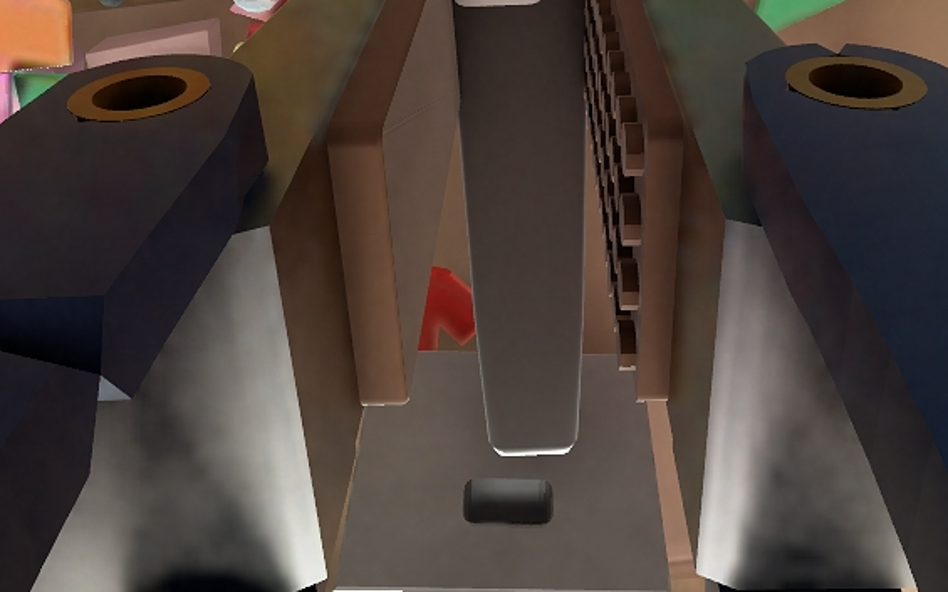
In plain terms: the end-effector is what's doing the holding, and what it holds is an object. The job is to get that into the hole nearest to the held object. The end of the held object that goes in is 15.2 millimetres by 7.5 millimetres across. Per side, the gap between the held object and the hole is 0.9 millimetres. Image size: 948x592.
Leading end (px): (533, 438)
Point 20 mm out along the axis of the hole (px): (510, 435)
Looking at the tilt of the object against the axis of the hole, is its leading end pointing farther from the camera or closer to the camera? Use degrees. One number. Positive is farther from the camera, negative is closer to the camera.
6
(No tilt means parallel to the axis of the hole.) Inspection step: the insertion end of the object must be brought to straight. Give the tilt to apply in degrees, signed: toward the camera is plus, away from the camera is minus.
6°
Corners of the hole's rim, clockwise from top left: (464, 478), (552, 479), (554, 524), (461, 523)
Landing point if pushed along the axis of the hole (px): (528, 520)
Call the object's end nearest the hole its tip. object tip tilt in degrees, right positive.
3
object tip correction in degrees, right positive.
-3
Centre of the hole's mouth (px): (508, 500)
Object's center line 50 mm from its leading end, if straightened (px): (546, 216)
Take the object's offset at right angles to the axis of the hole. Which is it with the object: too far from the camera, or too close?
Too close to the camera, 3.7 mm.
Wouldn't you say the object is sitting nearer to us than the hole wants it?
Yes
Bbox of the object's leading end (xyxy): [493, 420, 573, 457]
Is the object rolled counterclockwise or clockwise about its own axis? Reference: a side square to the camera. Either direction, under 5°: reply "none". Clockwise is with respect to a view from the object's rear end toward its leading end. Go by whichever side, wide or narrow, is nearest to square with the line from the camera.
none
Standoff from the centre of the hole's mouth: 24.7 mm
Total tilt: 7°
